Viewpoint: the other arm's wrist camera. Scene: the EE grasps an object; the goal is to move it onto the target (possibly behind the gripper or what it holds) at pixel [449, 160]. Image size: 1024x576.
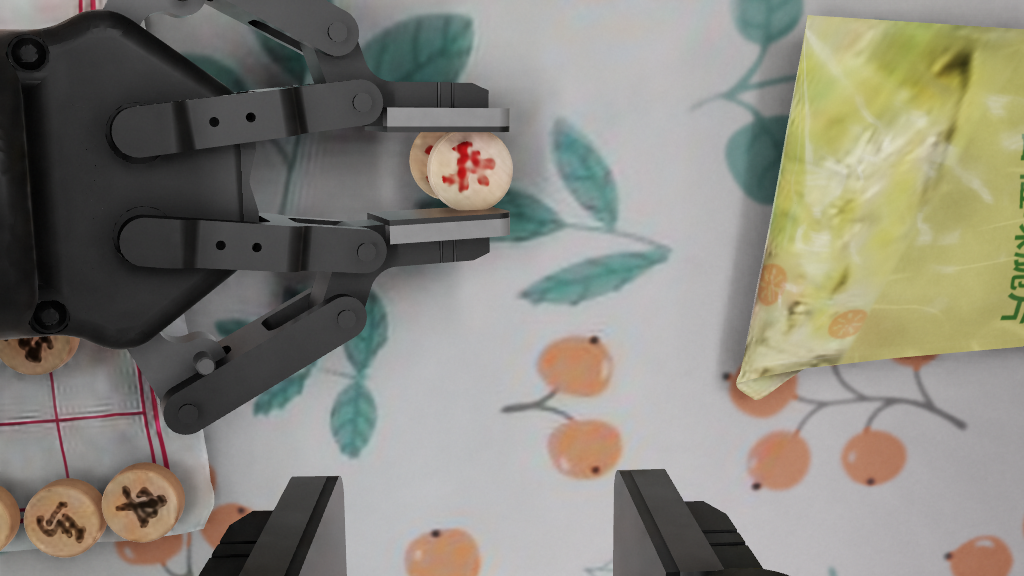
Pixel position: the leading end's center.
(467, 168)

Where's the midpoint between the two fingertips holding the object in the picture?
(476, 170)

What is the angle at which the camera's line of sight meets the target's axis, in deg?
3

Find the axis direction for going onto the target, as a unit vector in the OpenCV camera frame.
[-0.04, -0.17, 0.98]

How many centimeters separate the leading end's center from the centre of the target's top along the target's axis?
Hard to tell from nearly end-on: probably 0.00 to 3.50 cm. A look from the side would settle it.

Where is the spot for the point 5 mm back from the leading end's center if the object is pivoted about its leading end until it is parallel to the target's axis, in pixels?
(467, 169)

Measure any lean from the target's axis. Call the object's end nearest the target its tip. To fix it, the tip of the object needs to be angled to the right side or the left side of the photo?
It needs to be angled to the right side.

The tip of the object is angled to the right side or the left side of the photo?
It is angled to the left side.

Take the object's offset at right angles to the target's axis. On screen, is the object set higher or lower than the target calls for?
lower

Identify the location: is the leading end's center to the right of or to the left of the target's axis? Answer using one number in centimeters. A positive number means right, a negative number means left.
+0.56

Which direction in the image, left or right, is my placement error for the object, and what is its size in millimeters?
Right, 5.6 mm

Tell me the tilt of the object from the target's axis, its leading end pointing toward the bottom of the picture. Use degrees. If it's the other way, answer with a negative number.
0

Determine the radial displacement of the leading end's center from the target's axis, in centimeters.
0.59
